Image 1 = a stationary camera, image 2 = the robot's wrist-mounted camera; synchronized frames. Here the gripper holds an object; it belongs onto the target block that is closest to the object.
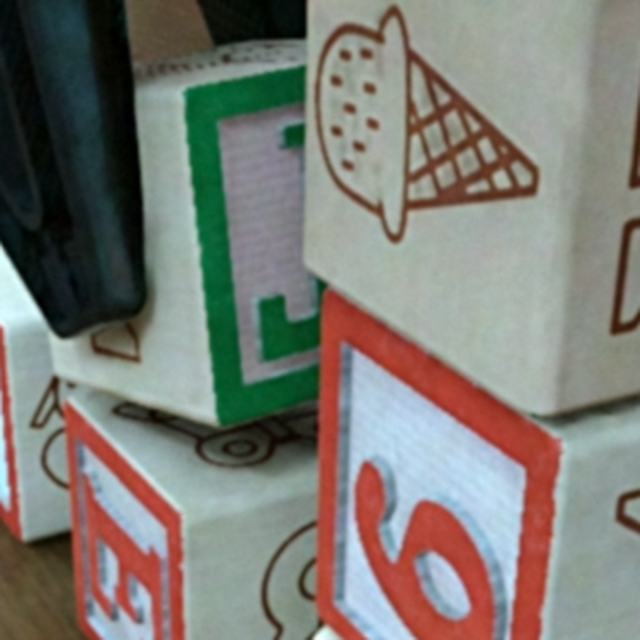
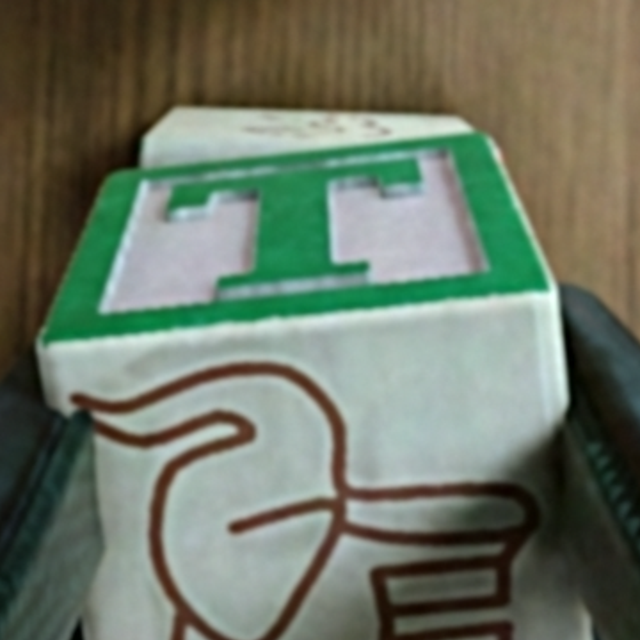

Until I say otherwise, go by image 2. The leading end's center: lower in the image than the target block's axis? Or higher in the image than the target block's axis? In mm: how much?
0.8 mm higher
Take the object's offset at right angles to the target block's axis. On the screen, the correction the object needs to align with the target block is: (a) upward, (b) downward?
(b) downward
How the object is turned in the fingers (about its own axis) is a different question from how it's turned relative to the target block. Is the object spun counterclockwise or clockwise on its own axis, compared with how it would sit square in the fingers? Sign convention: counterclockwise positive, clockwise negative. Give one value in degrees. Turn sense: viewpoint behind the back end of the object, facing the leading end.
6
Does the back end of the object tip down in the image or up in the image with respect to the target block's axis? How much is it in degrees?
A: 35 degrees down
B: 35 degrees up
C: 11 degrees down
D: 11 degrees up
C
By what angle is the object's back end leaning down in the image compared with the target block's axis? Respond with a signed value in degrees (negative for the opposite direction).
11
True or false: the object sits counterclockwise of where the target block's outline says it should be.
True.
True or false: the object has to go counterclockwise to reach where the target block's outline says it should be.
False.
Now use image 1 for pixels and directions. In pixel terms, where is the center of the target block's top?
(249, 415)
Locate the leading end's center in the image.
(252, 371)
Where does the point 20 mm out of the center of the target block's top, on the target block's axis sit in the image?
(249, 226)
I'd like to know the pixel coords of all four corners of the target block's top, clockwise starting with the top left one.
(59, 392), (308, 335), (456, 440), (178, 513)
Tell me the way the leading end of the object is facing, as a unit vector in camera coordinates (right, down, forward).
[0.13, 0.91, 0.39]
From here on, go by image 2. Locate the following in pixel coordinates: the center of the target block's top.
(315, 325)
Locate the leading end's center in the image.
(318, 331)
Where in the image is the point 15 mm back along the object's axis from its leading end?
(321, 430)
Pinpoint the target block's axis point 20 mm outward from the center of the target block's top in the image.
(319, 397)
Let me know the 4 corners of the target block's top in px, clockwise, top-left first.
(137, 137), (505, 150), (496, 518), (124, 501)
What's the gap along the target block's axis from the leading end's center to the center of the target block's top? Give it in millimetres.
5.4 mm
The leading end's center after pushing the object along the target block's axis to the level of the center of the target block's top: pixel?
(317, 315)
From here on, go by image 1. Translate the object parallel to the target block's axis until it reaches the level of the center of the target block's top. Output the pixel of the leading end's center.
(252, 419)
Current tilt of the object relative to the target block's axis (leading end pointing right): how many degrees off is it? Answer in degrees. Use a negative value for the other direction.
5
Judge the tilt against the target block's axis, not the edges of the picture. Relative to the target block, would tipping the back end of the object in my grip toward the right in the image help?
Yes
